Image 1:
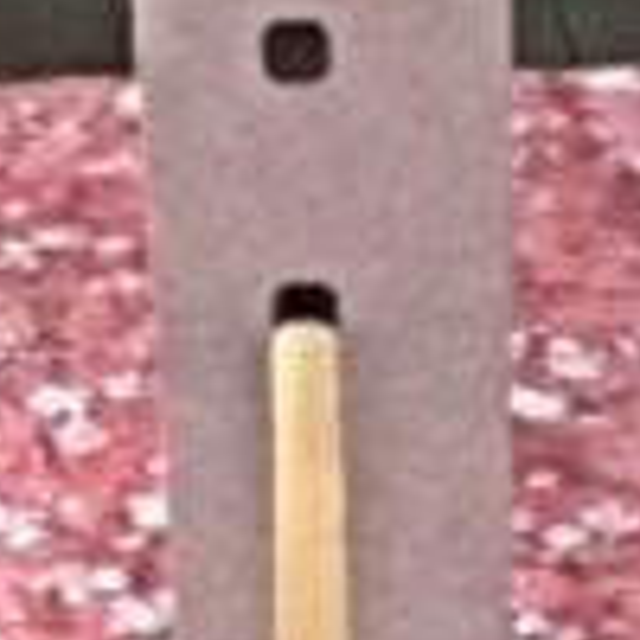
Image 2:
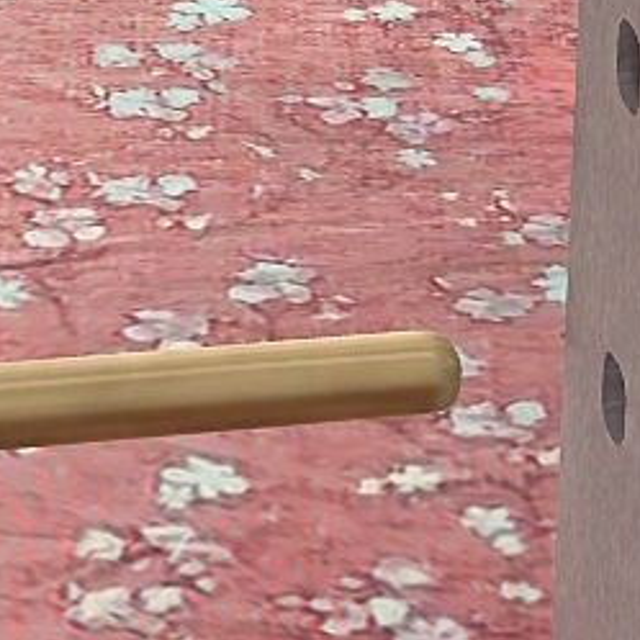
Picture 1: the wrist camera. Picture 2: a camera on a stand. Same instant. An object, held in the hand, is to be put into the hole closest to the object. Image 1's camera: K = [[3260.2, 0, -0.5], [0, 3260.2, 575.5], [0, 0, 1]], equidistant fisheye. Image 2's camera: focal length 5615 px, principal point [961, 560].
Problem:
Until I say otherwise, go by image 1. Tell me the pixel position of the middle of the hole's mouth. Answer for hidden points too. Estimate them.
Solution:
[305, 311]

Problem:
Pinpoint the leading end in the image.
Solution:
[305, 339]

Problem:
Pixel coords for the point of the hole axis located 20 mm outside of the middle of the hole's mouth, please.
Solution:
[304, 398]

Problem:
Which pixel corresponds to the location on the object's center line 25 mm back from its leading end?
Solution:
[307, 456]

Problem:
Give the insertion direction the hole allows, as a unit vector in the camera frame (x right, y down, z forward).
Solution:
[0.09, -0.54, 0.84]

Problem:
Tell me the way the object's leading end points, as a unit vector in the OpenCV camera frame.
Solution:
[0.07, -0.54, 0.84]

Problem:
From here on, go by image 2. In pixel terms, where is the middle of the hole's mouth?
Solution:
[613, 399]

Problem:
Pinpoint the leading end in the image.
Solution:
[458, 369]

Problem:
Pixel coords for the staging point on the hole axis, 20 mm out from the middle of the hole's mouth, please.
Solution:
[396, 416]

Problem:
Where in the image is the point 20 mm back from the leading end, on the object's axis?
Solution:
[236, 387]

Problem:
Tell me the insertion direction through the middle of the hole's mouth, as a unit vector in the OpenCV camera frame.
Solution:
[0.95, -0.08, 0.31]

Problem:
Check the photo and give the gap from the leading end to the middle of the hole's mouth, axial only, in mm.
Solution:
14.5

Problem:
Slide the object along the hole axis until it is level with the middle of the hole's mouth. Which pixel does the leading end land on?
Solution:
[616, 357]

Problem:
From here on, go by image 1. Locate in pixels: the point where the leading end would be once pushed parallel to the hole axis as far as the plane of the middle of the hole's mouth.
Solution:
[306, 278]

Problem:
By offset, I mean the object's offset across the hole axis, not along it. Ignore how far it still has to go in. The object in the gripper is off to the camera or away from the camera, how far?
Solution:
To the camera, 4.3 mm.

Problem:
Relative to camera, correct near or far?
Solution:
Far

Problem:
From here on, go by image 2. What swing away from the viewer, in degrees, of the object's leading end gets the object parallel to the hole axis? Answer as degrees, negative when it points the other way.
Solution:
-1
